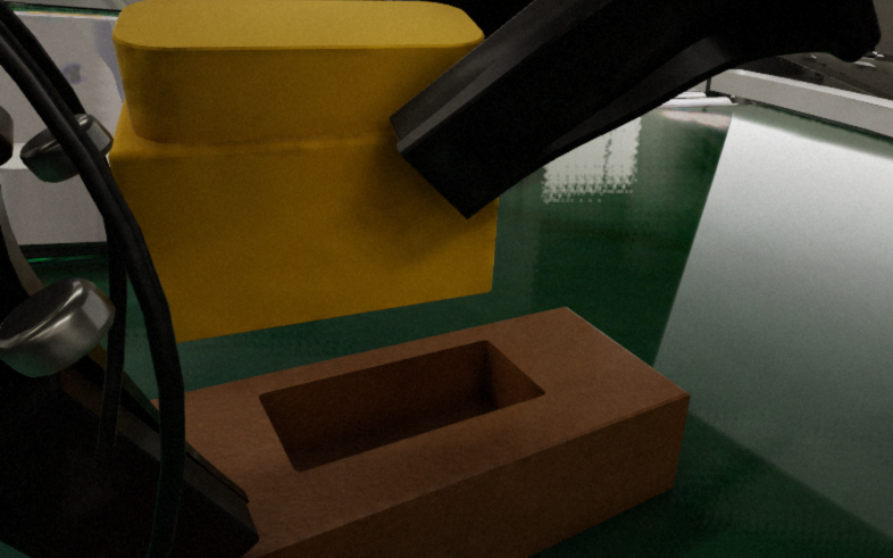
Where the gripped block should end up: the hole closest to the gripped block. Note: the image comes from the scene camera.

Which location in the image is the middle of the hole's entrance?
[408, 394]
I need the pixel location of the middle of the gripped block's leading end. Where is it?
[329, 270]
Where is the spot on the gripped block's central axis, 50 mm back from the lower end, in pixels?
[314, 45]
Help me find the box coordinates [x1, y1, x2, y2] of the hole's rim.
[257, 339, 547, 473]
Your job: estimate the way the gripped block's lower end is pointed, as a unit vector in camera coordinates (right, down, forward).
[-0.13, 0.86, 0.50]
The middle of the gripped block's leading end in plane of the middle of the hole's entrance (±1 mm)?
no
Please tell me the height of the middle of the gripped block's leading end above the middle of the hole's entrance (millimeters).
39.8 mm
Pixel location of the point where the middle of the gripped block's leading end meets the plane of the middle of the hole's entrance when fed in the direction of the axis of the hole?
[327, 430]
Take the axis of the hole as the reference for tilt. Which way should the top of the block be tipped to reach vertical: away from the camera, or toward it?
away
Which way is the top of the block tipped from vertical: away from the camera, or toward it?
toward
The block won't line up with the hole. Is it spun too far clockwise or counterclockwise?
It's spun 12° too far clockwise.
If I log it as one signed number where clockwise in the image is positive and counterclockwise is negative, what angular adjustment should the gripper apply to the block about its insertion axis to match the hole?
-12°
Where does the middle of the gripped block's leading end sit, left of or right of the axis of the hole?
left
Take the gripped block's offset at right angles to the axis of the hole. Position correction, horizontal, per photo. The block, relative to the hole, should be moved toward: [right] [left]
Right
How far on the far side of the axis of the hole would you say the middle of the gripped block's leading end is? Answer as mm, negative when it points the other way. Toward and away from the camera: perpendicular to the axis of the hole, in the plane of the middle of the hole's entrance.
-12.9
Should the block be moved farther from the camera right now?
Yes
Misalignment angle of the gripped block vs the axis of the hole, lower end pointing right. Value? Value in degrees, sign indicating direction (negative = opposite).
3
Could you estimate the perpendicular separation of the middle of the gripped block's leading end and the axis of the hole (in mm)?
22.7 mm
